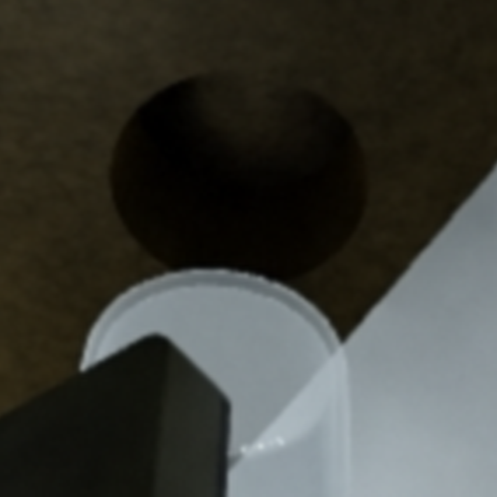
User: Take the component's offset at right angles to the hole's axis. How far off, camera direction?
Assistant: 2.1 mm too far from the camera.
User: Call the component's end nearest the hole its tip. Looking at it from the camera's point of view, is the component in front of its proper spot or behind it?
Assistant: behind
